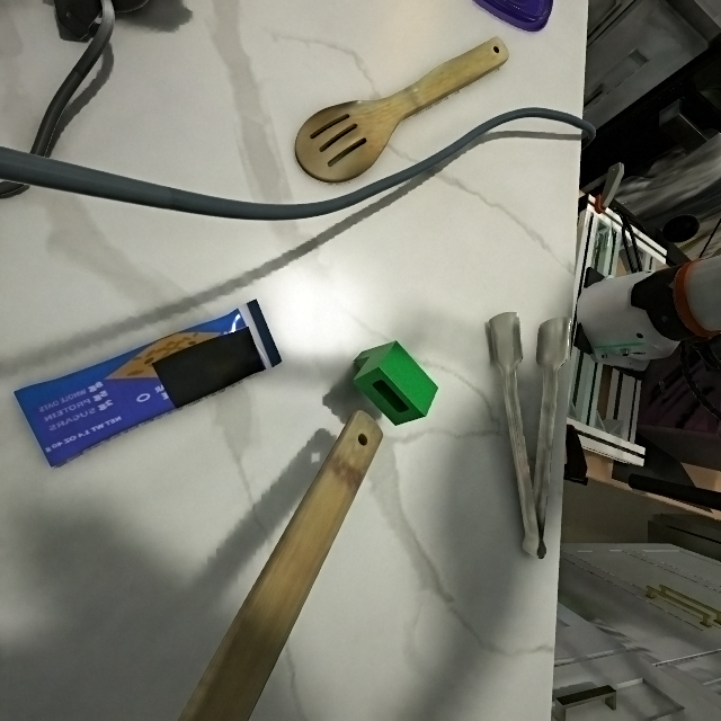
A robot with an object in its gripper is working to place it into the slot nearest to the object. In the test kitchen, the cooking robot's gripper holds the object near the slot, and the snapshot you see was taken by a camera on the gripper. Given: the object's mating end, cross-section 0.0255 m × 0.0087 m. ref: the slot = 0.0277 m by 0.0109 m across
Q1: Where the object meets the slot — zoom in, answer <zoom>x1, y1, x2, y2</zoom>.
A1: <zoom>270, 360, 480, 570</zoom>
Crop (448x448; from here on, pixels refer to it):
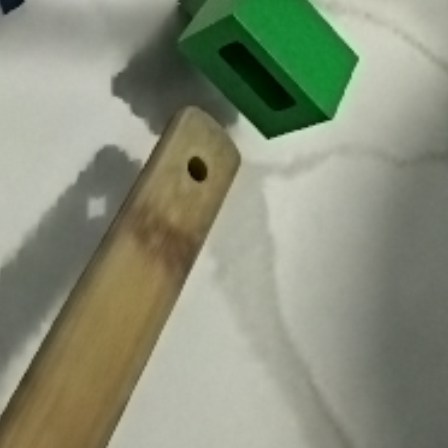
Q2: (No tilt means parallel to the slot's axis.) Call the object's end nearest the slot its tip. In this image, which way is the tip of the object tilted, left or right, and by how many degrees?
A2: Left, 2 degrees
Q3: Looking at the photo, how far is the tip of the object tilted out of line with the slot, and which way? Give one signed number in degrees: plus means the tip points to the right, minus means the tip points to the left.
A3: -2°
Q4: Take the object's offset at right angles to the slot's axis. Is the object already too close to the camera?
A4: No
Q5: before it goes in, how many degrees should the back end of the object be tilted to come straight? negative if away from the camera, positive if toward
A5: -6°
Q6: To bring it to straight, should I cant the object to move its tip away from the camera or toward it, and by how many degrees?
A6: Tip toward the camera, 6°
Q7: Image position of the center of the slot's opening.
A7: (256, 77)
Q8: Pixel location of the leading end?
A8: (211, 126)
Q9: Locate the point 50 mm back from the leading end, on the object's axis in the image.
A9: (140, 261)
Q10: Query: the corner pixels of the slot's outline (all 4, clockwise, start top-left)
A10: (215, 50), (238, 39), (299, 104), (274, 112)
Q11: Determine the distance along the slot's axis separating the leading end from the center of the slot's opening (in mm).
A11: 10.8 mm
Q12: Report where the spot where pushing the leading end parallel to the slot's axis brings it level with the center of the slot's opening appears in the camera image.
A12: (226, 102)
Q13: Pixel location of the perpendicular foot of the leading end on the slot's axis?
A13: (242, 102)
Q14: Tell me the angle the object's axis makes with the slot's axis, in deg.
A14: 7°
